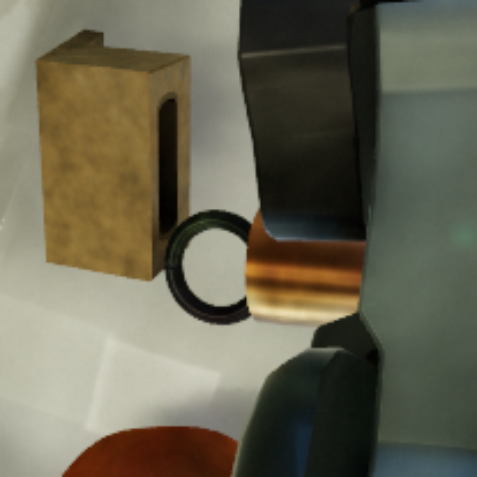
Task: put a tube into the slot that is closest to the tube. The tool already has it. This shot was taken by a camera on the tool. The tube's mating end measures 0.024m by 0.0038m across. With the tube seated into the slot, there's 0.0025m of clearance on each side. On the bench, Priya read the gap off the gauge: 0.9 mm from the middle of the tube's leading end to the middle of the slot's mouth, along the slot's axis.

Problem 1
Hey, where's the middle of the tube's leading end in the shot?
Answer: (164, 263)
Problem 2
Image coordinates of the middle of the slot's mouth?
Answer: (168, 167)
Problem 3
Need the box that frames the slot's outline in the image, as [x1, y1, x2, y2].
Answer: [158, 98, 177, 234]
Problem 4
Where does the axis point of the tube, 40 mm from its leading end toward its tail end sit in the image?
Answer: (352, 277)
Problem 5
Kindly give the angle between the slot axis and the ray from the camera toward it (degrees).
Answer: 66°
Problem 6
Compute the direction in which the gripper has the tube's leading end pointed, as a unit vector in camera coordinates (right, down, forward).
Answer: [-0.95, -0.03, 0.31]
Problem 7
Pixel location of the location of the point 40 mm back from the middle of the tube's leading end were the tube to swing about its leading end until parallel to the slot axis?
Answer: (350, 297)
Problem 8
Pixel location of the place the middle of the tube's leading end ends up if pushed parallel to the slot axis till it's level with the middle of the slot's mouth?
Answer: (160, 262)
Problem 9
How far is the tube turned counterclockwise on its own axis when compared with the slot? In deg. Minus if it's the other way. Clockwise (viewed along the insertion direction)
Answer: -11
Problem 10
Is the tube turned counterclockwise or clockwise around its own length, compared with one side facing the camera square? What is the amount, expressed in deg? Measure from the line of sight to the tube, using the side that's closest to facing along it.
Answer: Counterclockwise, 13°
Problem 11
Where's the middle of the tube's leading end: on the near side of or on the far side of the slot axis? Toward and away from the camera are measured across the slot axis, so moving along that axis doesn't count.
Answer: Far side
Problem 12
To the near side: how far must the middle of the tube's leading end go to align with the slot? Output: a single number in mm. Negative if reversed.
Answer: 4.4
